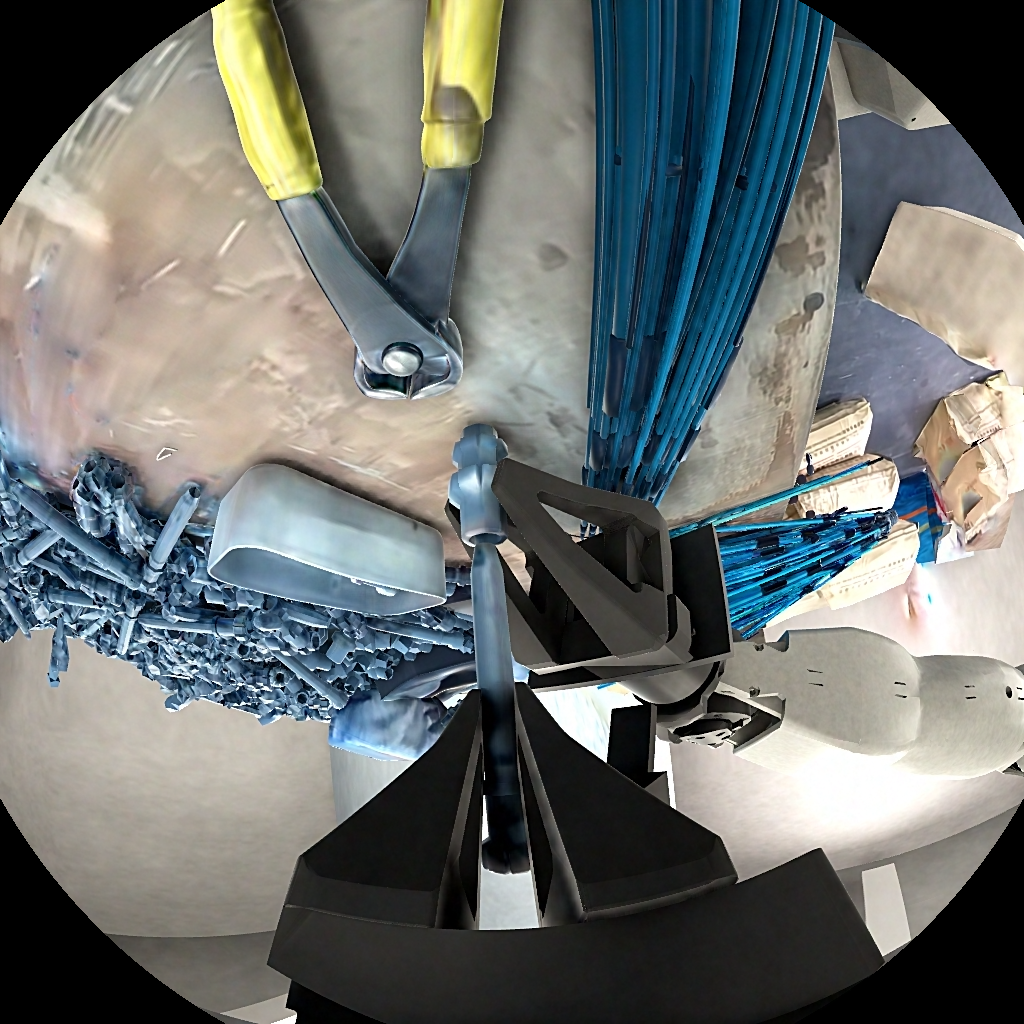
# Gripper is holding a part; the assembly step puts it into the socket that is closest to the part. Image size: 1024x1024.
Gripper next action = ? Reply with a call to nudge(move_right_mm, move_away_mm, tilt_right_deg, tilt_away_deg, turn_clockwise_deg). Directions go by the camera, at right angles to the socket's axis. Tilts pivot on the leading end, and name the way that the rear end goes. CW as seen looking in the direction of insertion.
nudge(0.3, -2.1, 0, 4, 0)
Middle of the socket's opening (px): [485, 539]
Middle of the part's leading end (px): [484, 546]
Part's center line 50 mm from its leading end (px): [497, 703]
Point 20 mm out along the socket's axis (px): [490, 599]
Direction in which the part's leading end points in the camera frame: [-0.10, -0.86, 0.50]
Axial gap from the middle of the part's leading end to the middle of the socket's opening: 2 mm
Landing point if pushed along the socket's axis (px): [484, 541]
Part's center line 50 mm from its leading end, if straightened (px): [498, 703]
